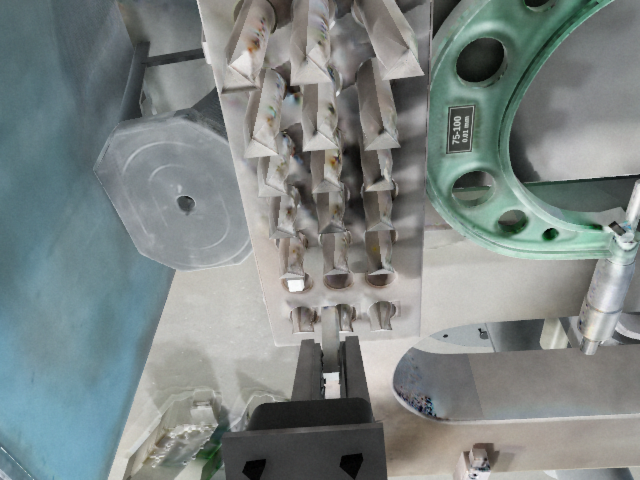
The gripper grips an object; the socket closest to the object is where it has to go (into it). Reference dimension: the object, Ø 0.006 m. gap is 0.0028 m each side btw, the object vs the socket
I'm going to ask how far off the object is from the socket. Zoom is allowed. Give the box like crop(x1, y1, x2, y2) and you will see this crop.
crop(220, 200, 390, 370)
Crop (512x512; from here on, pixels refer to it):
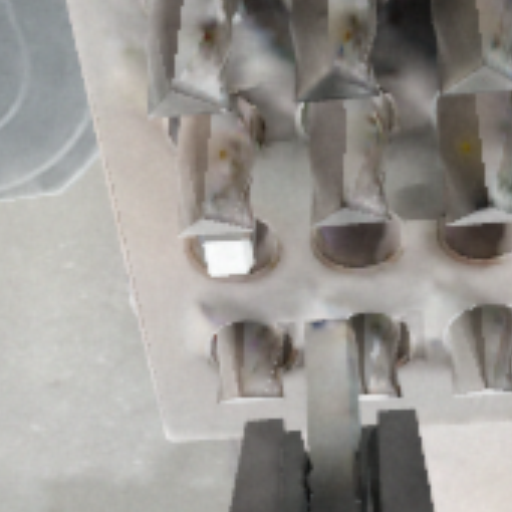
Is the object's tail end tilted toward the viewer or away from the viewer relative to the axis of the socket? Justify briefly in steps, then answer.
If it were straight, the object would be seen about 46° from end-on
It's seen about 57° from end-on
Its tail end leans 57 - 46 = 11° away from the viewer, so its leading end points toward the viewer
So: Away
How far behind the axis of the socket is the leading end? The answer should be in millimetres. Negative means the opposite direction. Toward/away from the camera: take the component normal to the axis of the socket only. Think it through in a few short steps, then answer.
Leading end at [330, 332], socket at [358, 240]
Gap along the axis ≈ 18.7 mm
Pushed straight in, it lands at [330, 229]
Its miss has a component of 11.2 px toward the viewer
Scale that way ≈ 5.52 px/mm
Offset = 11.2 / 5.52 = 2.0 mm
So: -2.0
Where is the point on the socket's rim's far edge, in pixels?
[359, 272]
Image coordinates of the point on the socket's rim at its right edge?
[404, 239]
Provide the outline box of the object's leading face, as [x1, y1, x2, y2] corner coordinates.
[304, 317, 357, 348]
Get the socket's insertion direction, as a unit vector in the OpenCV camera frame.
[0.01, -0.63, 0.78]
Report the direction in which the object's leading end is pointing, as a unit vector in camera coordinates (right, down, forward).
[-0.02, -0.75, 0.66]
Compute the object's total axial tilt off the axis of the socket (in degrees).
10 degrees
